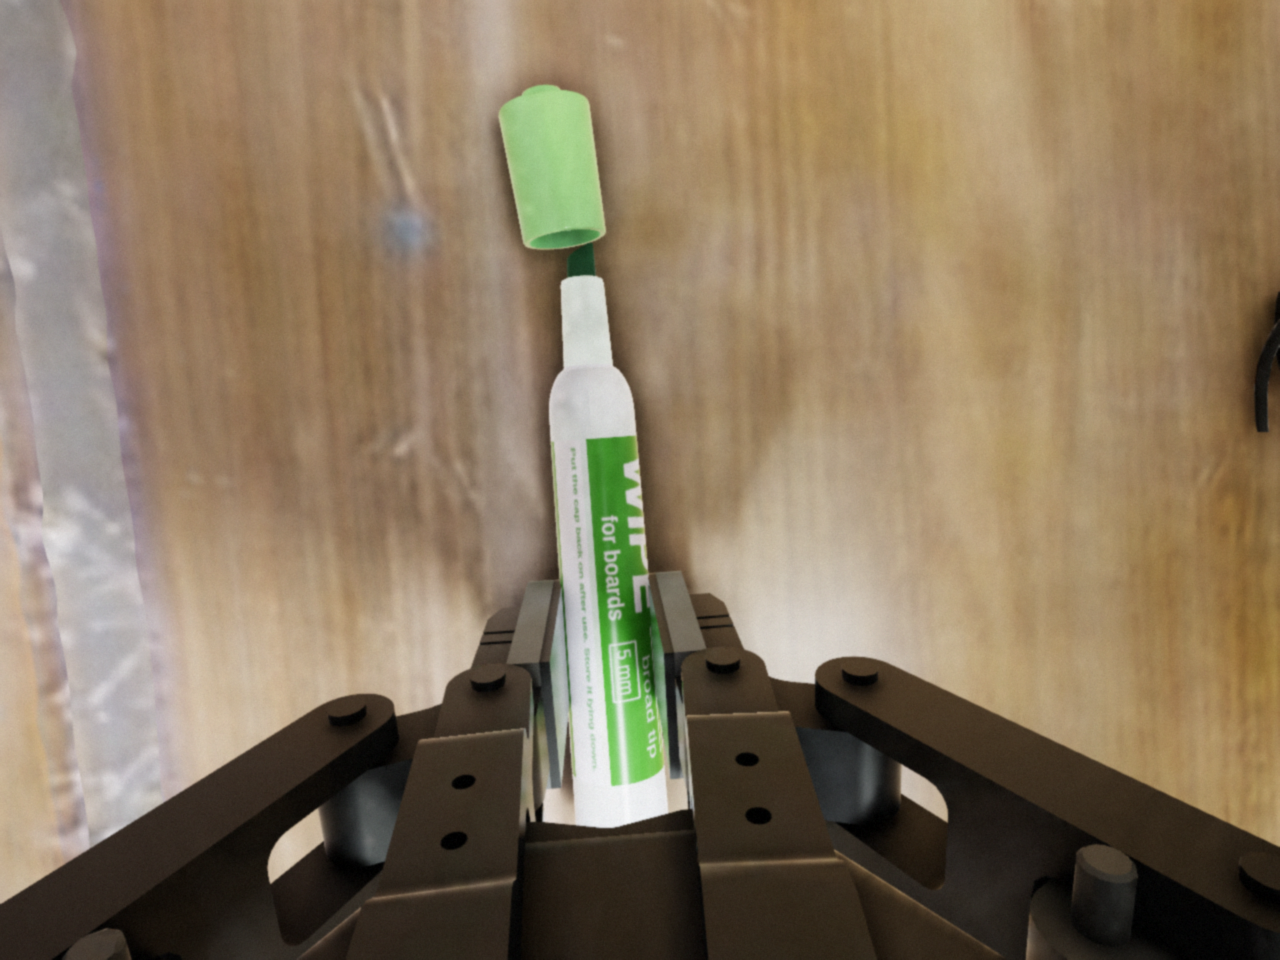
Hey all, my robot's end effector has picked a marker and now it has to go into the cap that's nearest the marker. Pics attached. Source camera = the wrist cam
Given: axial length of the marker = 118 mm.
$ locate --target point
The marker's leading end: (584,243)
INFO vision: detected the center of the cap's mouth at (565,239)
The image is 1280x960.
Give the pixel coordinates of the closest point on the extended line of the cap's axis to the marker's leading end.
(566,248)

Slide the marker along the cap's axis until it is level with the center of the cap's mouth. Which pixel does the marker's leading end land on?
(582,234)

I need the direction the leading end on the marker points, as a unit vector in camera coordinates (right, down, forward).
[-0.07, -1.00, -0.06]

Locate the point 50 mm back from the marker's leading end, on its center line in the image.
(603,509)

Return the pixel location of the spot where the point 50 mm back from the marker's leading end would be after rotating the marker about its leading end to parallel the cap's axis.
(626,506)

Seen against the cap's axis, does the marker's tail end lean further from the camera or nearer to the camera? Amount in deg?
Nearer, 1°

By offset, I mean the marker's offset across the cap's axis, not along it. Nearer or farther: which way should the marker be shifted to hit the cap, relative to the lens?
Farther

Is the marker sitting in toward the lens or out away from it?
in

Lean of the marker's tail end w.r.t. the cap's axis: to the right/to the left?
Left

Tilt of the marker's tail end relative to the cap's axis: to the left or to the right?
Left

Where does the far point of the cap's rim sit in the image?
(566,246)

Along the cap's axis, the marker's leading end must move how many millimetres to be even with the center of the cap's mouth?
1.7 mm

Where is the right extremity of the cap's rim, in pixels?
(600,233)
